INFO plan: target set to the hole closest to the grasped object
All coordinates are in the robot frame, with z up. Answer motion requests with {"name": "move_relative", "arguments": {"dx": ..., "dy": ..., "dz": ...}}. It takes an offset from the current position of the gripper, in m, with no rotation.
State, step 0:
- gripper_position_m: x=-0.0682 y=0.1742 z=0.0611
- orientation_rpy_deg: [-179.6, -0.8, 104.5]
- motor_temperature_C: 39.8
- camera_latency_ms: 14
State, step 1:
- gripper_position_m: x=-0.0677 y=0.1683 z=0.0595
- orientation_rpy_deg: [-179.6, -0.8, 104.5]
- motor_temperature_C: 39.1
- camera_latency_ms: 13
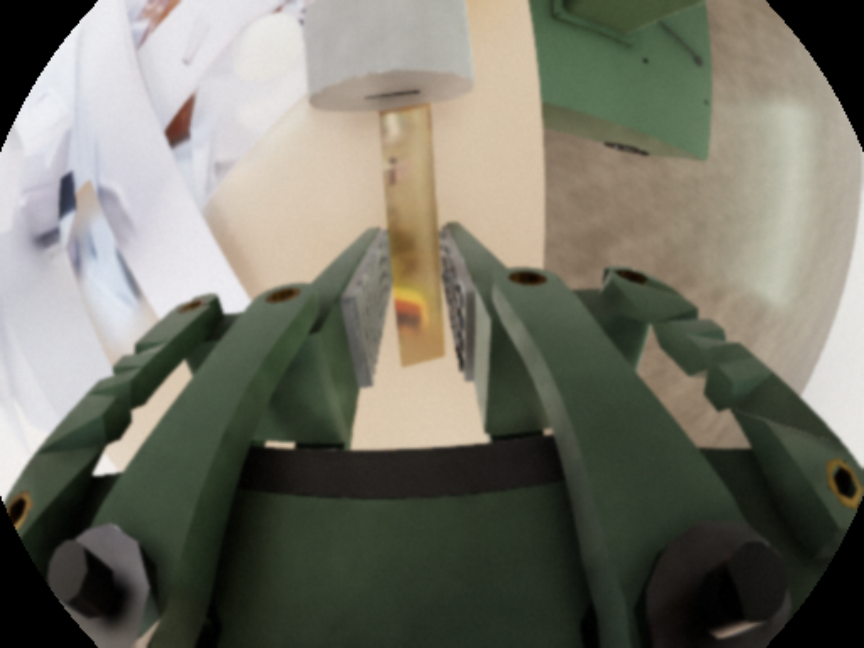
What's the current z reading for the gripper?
0.0595
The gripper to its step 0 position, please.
{"name": "move_relative", "arguments": {"dx": -0.0005, "dy": 0.0059, "dz": 0.0016}}
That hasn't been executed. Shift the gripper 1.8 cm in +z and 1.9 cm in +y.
{"name": "move_relative", "arguments": {"dx": 0.0000, "dy": 0.0190, "dz": 0.0180}}
